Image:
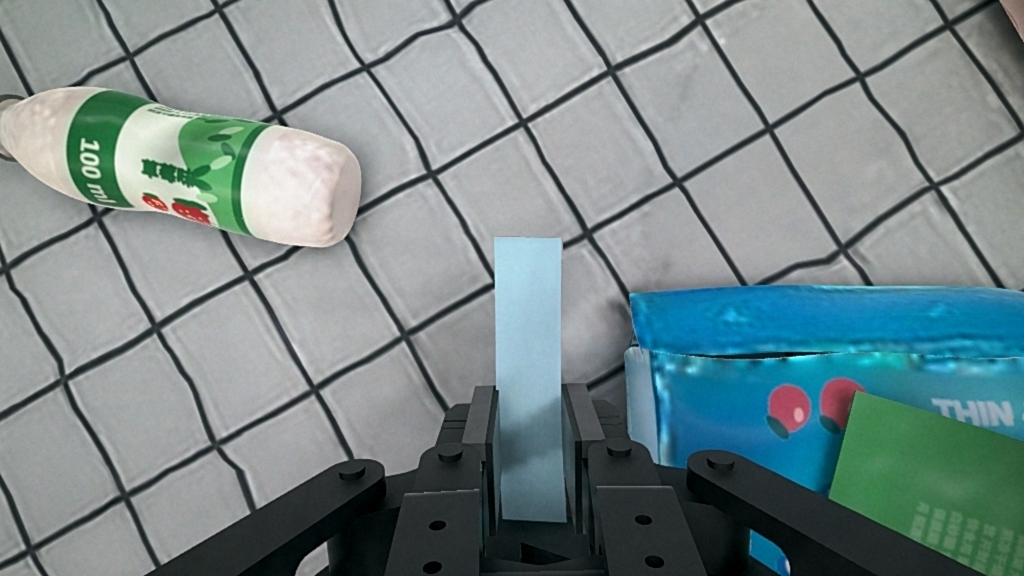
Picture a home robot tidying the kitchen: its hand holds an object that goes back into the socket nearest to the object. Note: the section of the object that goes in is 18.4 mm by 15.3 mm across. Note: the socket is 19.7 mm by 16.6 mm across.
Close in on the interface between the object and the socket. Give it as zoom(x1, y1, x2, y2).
zoom(280, 196, 660, 576)
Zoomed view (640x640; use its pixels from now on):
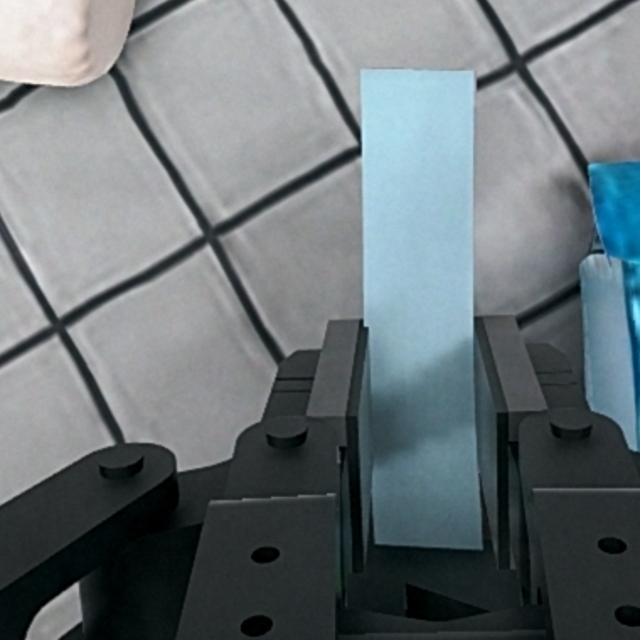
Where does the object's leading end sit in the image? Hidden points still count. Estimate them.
(430, 519)
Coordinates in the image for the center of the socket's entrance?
(430, 513)
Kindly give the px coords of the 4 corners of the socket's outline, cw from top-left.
(375, 489), (483, 486), (490, 539), (371, 542)
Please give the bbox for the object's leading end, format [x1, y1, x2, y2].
[369, 492, 485, 549]
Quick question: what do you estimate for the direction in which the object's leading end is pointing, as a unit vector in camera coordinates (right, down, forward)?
[0.03, 0.98, 0.20]
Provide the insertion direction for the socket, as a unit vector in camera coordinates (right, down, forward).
[0.04, 0.98, 0.18]
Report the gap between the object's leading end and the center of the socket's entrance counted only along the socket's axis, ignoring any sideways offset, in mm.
1.4
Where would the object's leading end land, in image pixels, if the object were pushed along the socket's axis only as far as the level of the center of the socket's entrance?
(430, 527)
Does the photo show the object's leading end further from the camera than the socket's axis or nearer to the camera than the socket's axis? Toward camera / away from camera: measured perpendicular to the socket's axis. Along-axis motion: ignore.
nearer
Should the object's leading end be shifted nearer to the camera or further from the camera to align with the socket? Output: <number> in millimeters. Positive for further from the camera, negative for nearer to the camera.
4.3
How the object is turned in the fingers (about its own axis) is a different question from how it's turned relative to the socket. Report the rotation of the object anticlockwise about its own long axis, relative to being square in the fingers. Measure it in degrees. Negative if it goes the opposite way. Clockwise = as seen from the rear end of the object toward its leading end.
-7
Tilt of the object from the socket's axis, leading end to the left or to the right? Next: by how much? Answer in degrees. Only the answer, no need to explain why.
1° left
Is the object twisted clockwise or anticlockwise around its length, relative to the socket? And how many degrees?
6° clockwise
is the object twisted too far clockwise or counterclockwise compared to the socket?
clockwise
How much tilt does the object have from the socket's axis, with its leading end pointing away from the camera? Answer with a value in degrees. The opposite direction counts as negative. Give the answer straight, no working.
1
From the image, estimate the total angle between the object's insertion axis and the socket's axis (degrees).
1
